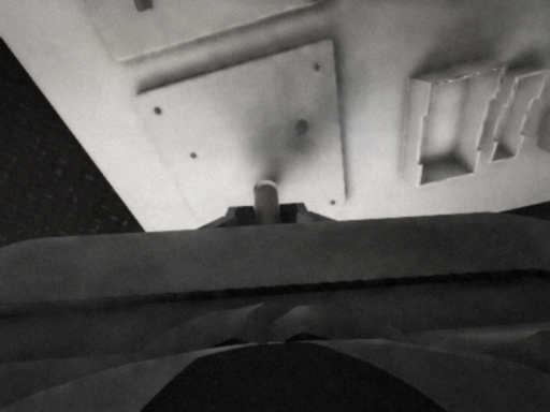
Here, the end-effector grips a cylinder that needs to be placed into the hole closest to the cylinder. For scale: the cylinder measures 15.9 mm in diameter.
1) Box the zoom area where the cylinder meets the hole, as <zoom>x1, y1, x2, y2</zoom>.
<zoom>200, 150, 310, 260</zoom>
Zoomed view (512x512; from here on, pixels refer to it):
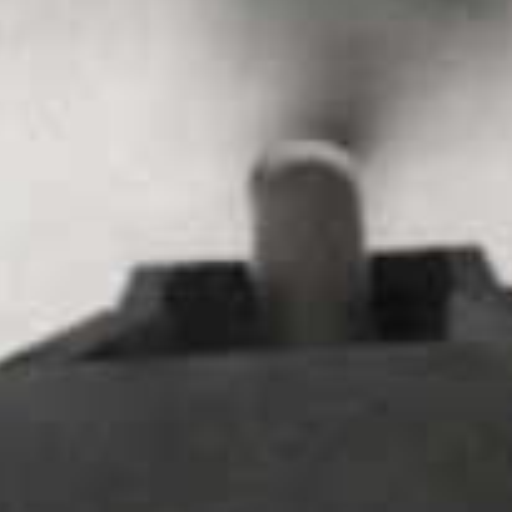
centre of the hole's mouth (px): (305, 190)
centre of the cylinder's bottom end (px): (306, 205)
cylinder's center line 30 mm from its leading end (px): (314, 342)
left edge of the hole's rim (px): (248, 195)
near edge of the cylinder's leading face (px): (303, 158)
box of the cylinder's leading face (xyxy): [252, 158, 361, 249]
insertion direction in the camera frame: [-0.07, -0.57, 0.82]
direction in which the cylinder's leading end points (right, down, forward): [-0.06, -0.60, 0.80]
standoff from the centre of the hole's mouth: 6.7 mm
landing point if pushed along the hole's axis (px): (305, 181)
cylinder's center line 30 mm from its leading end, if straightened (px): (316, 334)
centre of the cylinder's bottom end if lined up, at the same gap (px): (307, 214)
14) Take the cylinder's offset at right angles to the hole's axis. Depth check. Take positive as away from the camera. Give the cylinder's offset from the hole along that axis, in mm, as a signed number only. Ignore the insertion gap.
-1.6
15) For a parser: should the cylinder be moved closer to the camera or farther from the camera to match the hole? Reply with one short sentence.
It should be moved farther from the camera.
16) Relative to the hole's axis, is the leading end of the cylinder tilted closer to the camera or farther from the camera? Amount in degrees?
closer, 2.4 degrees
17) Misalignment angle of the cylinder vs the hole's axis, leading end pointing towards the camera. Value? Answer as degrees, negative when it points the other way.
+2.4
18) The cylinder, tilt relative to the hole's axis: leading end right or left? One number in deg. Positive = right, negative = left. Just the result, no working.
+0.8
